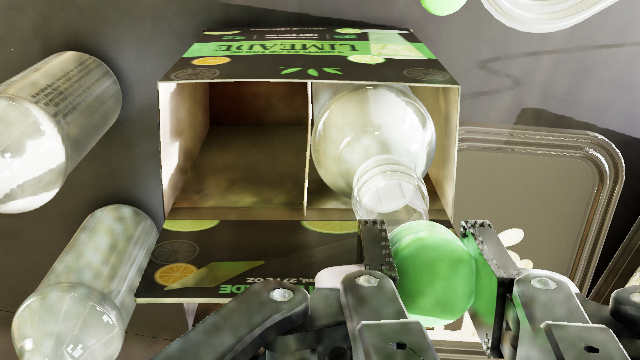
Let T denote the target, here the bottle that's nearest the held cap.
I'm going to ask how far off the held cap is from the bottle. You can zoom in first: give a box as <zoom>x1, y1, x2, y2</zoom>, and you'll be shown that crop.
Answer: <zoom>320, 170, 510, 360</zoom>
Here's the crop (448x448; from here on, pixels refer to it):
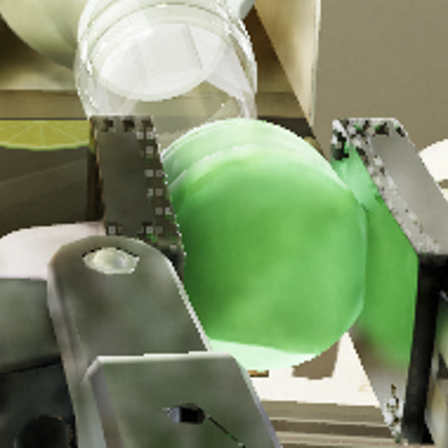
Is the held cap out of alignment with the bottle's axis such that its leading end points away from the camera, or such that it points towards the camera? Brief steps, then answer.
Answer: If it were straight, the held cap would be seen about 35° from end-on
It's seen about 20° from end-on
Its tail end leans 35 - 20 = 15° towards the camera, so its leading end points away from the camera
=> Away
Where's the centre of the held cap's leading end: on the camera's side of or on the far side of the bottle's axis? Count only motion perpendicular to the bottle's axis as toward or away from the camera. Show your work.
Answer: Leading end at [236, 217], bottle at [184, 137]
Gap along the axis ≈ 9.4 mm
Pushed straight on, it lands at [223, 177]
Its miss has a component of 49.2 px away from the camera
Scale that way ≈ 6.7 px/mm
Offset = 49.2 / 6.7 = 7.3 mm
=> Far side
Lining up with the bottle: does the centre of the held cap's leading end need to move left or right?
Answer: Left
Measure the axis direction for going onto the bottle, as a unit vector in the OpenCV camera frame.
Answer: [-0.03, -0.42, 0.91]
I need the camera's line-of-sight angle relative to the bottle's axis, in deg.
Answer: 31 degrees
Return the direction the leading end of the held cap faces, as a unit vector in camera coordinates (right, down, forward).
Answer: [0.01, -0.17, 0.99]
